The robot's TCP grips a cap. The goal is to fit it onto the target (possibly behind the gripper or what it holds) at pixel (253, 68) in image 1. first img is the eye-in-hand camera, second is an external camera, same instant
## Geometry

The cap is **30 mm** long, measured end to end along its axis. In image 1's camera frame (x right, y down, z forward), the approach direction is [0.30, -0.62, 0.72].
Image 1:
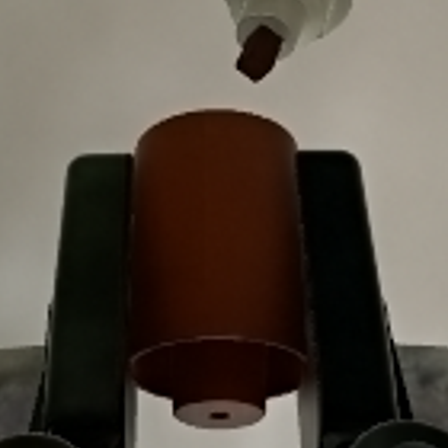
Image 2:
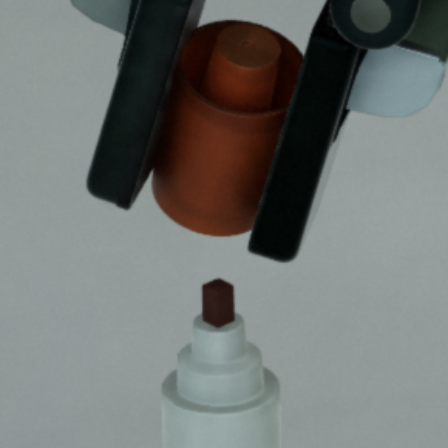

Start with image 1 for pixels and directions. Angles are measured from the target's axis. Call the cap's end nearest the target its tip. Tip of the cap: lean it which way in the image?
Right
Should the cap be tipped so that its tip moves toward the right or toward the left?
Its tip should move toward the right.
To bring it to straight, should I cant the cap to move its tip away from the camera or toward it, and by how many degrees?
Tip away from the camera, 13°
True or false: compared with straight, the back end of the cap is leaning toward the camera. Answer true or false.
false
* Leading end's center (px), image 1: (216, 150)
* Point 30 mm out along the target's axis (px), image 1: (182, 246)
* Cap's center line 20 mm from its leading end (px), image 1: (218, 319)
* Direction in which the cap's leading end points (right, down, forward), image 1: [0.01, -0.84, 0.54]
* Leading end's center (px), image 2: (212, 192)
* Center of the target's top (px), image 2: (217, 284)
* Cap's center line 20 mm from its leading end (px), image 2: (236, 96)
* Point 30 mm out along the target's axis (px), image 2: (212, 99)
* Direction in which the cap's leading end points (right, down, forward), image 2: [-0.18, 0.66, 0.73]
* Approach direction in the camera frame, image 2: [0.02, 0.88, 0.47]
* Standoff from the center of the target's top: 15.1 mm
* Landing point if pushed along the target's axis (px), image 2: (214, 284)
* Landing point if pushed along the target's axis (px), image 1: (249, 68)
